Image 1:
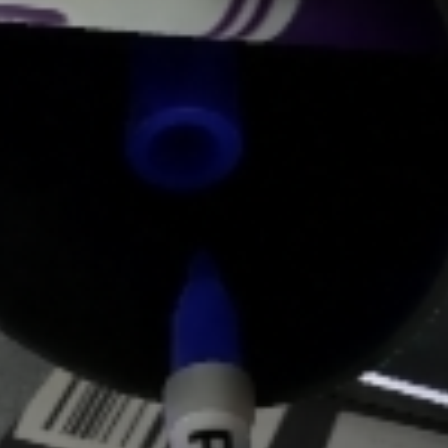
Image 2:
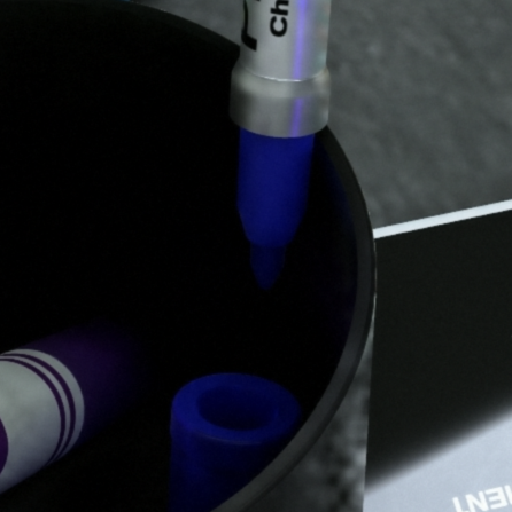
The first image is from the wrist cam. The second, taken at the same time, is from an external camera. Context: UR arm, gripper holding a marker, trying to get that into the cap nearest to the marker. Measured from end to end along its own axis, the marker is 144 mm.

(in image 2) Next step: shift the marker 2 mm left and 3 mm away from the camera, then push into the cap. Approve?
No. That move goes the wrong way. Move the marker 2 mm left and 3 mm towards the camera. Then push it straight in.
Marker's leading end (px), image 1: (201, 252)
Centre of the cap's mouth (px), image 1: (183, 151)
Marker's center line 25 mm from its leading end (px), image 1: (208, 402)
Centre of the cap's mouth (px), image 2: (237, 406)
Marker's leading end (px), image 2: (265, 286)
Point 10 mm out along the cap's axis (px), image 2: (243, 337)
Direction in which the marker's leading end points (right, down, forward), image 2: [-0.09, 0.87, 0.48]
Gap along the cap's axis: 16 mm
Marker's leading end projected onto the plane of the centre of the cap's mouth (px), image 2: (255, 395)
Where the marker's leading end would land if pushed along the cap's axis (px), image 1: (199, 165)

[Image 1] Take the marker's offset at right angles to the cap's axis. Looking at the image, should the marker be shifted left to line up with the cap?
Yes

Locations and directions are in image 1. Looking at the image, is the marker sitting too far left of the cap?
No
